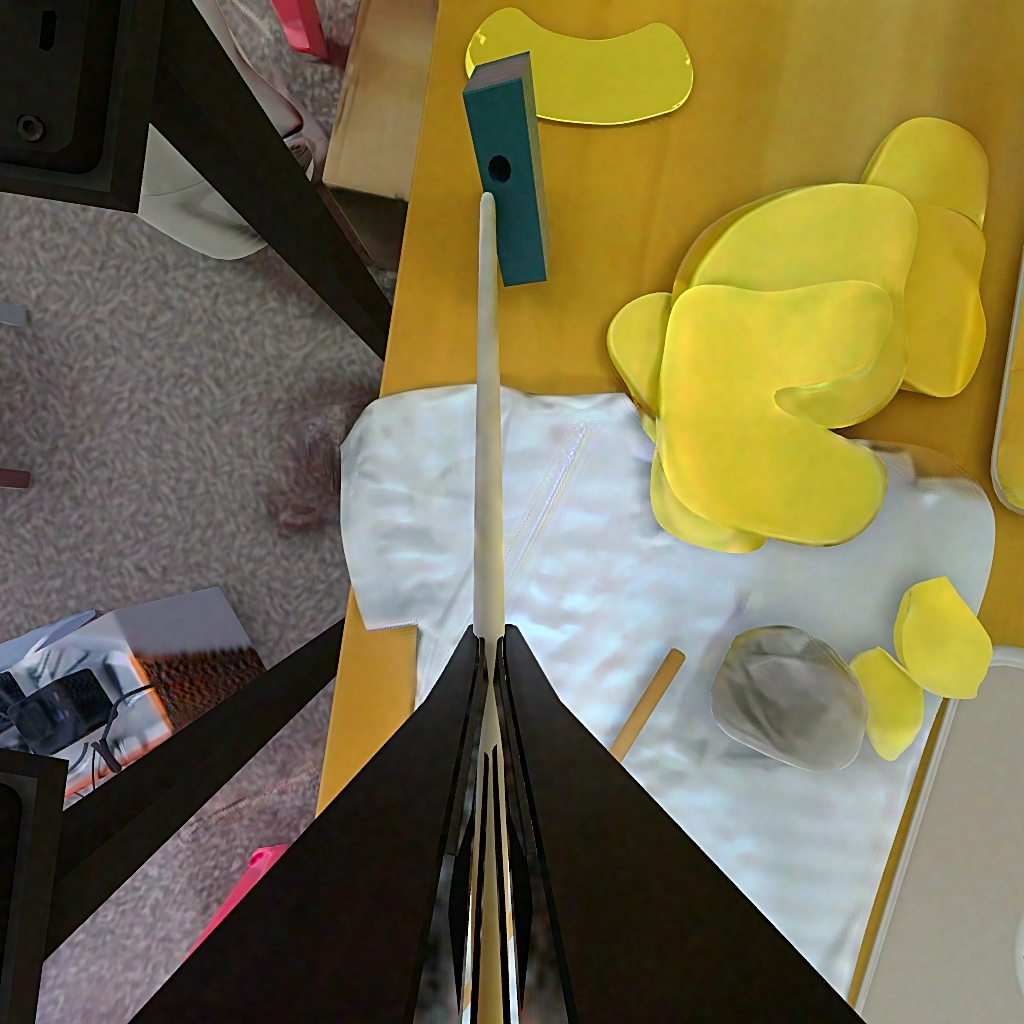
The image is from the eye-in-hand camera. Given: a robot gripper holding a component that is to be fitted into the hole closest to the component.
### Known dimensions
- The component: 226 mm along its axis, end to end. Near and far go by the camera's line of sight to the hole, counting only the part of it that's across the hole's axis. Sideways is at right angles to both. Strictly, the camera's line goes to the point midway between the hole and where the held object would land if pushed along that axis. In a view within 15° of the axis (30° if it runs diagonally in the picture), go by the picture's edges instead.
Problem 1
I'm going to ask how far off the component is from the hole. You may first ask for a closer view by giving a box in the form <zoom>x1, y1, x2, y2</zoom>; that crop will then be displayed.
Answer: <zoom>400, 130, 550, 280</zoom>
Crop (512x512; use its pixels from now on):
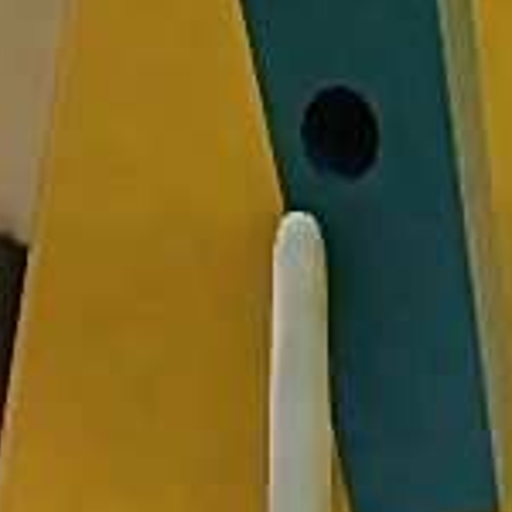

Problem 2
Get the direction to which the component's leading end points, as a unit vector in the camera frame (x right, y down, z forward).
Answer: [-0.02, -0.96, 0.27]

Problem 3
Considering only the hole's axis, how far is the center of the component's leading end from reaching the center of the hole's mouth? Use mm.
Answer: 6.4 mm

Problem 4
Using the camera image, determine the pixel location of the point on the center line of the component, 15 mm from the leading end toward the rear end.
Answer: (299, 344)

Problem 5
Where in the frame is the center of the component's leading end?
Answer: (299, 226)

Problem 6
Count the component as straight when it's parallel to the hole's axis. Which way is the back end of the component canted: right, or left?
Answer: It's canted right.

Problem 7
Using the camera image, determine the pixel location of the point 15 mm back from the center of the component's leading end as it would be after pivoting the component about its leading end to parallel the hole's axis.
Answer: (277, 302)

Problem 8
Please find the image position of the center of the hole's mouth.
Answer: (340, 136)

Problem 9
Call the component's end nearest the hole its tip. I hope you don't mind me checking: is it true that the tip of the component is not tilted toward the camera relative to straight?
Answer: No

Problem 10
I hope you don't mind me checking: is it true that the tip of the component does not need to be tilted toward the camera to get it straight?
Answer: Yes

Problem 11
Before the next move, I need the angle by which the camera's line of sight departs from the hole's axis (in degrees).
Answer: 20

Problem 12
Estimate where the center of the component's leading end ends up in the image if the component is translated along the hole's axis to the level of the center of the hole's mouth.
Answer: (308, 196)

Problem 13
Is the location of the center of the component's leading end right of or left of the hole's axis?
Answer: left

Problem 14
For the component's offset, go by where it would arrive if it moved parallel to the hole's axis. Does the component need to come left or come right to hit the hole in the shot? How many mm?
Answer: Right, 1.3 mm

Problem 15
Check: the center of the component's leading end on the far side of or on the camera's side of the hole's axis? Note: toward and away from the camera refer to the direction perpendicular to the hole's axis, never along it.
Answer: far side

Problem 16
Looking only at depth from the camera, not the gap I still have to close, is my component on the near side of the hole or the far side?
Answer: It's on the far side.
